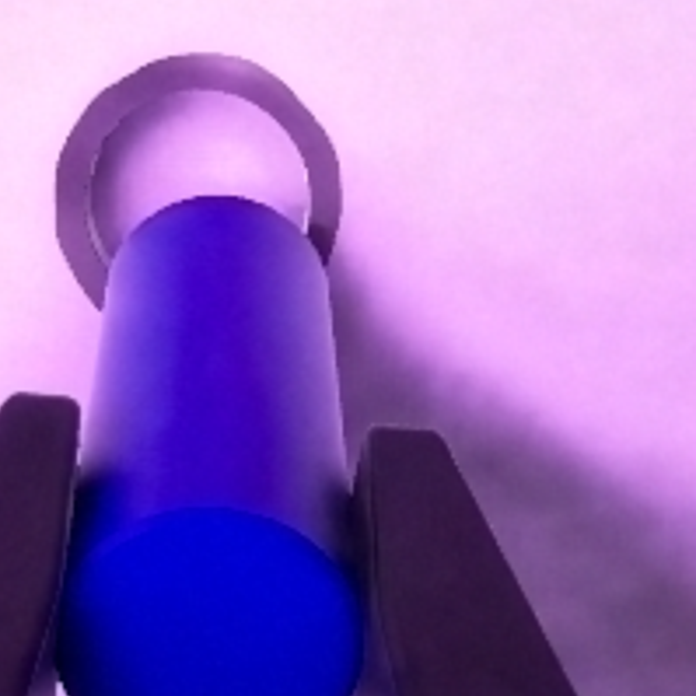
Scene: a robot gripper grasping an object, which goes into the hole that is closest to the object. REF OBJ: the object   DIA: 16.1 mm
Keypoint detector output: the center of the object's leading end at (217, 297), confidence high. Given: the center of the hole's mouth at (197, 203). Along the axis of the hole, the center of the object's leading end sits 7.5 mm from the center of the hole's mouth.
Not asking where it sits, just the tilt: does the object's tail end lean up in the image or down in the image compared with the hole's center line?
down
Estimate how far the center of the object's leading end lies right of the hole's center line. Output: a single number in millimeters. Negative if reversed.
1.6
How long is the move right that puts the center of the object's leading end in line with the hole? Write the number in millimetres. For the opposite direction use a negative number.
-1.6
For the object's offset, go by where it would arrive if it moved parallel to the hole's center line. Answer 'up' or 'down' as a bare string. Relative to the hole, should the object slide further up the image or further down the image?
up
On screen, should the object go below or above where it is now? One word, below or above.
above
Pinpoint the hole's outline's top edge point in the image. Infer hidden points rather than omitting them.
(197, 88)
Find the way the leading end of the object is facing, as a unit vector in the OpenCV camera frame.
[0.04, -0.39, 0.92]
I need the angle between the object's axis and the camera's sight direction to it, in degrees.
21.5°
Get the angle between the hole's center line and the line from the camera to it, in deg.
4.0°
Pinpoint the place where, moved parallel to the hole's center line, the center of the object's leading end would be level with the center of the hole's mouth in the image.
(217, 286)
